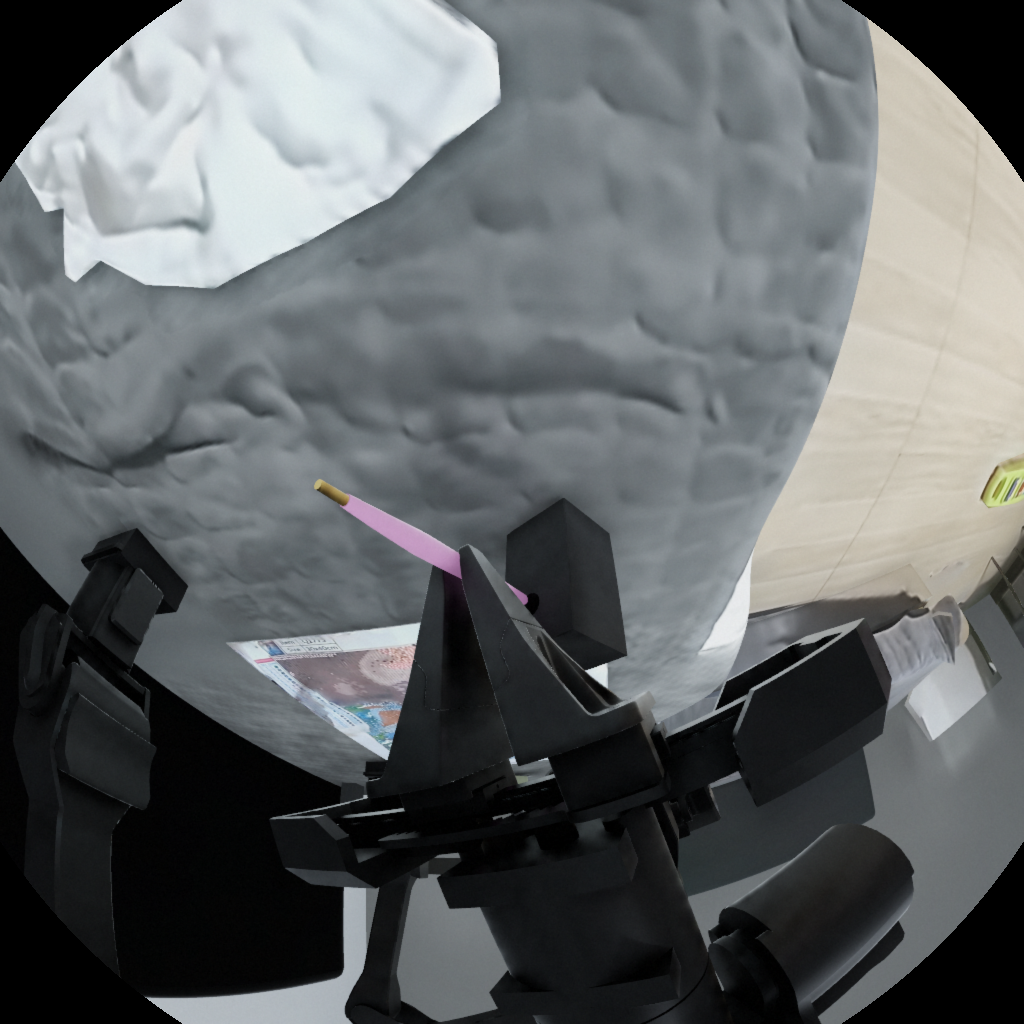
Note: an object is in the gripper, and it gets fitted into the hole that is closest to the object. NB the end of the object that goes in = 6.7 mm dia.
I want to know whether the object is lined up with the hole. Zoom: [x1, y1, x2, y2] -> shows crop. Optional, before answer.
[480, 550, 580, 650]
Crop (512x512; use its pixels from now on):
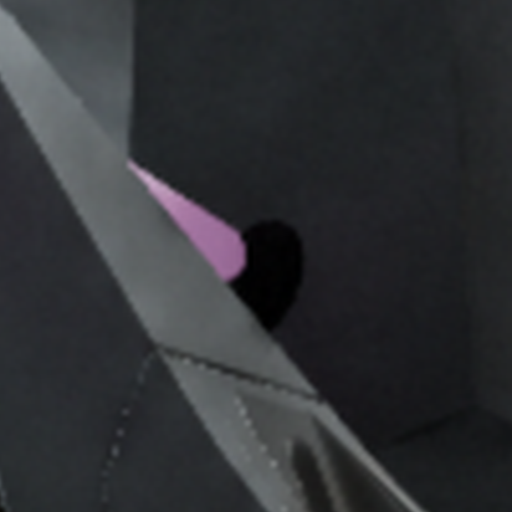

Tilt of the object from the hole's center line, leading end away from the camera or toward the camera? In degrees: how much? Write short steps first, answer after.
If it were straight, the object would be seen about 53° from end-on
It's seen about 25° from end-on
Its back end leans 53 - 25 = 28° toward the camera, so its leading end points away from the camera
Answer: Away, 28°

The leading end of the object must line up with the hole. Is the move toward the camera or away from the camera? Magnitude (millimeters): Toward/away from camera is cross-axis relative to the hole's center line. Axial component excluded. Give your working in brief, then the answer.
Leading end at (220, 256), hole at (253, 283)
Gap along the axis ≈ 2.0 mm
Pushed straight in, it lands at (235, 264)
Its miss has a component of 24.9 px away from the camera
Scale that way ≈ 7.0 px/mm
Offset = 24.9 / 7.0 = 3.6 mm
Answer: Toward, 3.6 mm

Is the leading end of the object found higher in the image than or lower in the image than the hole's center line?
Higher
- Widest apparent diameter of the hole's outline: 136 px
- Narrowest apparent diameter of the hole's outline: 84 px
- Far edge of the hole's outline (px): (216, 263)
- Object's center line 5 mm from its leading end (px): (198, 244)
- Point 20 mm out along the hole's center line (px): (85, 194)
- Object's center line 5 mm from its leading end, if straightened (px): (179, 235)
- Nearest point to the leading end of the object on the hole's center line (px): (238, 275)
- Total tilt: 28°
